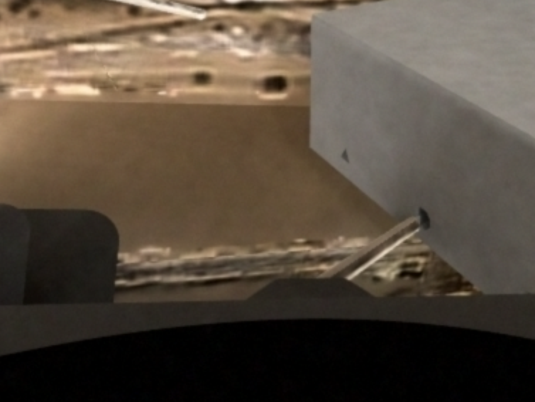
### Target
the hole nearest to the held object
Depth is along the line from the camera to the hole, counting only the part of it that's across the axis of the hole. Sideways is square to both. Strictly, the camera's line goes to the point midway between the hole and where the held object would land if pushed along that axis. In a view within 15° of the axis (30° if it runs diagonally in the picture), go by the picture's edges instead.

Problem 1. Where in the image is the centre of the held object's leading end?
(416, 222)

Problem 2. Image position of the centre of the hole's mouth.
(423, 218)

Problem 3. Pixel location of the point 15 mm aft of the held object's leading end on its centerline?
(368, 254)

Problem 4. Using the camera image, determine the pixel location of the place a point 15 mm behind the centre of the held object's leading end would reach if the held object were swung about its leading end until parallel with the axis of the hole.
(362, 250)

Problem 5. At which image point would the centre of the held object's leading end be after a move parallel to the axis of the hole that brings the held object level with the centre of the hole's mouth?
(421, 219)

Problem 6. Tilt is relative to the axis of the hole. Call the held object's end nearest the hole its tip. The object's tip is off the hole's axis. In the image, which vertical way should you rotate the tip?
Down

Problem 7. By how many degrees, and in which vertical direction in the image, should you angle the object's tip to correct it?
5° down

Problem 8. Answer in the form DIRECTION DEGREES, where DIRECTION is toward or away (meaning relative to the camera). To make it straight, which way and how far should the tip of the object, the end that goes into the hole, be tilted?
toward 7

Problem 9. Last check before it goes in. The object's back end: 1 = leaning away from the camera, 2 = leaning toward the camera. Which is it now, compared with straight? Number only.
2

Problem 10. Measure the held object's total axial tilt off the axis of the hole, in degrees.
8

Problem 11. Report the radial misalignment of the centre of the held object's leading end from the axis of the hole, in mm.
0.5
